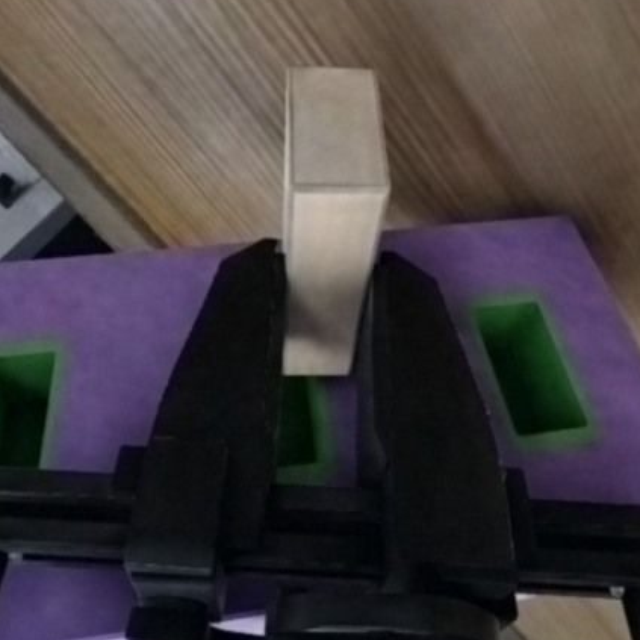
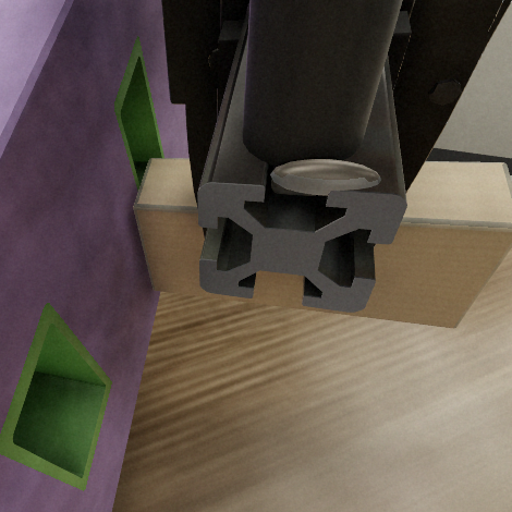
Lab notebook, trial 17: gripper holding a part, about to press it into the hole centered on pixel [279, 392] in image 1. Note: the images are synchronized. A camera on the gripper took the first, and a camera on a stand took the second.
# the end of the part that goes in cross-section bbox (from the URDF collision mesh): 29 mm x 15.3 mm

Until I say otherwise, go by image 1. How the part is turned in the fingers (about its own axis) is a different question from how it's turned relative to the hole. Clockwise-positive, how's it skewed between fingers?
-4°
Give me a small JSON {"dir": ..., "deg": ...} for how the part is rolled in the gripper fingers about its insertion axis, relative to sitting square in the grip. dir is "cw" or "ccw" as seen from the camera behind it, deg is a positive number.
{"dir": "ccw", "deg": 4}
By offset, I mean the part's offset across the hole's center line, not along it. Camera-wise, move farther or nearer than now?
Nearer
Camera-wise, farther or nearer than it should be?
Farther
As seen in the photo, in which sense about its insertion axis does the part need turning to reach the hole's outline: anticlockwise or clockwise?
anticlockwise
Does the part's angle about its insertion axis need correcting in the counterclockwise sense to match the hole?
Yes.
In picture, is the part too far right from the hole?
Yes
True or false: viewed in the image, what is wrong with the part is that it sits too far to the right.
True
